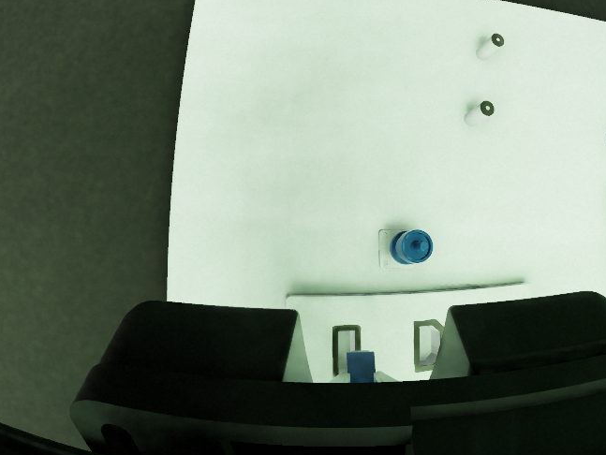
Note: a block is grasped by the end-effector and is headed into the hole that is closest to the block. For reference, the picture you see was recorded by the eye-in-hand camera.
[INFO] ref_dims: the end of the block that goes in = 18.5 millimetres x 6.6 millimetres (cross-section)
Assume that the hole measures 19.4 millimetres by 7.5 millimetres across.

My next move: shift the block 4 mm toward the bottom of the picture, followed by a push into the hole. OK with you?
No. That move goes the wrong way. Tilt the block's back end 12° to the right, pivoting on its leading end. Move the block 4 mm toward the top of the picture. Then slide it straight in.
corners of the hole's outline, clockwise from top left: (337, 331), (355, 330), (356, 374), (338, 374)
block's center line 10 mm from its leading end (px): (361, 380)
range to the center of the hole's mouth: 20.6 cm
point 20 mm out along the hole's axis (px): (358, 362)
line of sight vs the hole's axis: 16°
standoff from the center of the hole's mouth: 24 mm
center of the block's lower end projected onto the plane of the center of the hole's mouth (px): (347, 361)
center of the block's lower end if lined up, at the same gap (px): (360, 364)
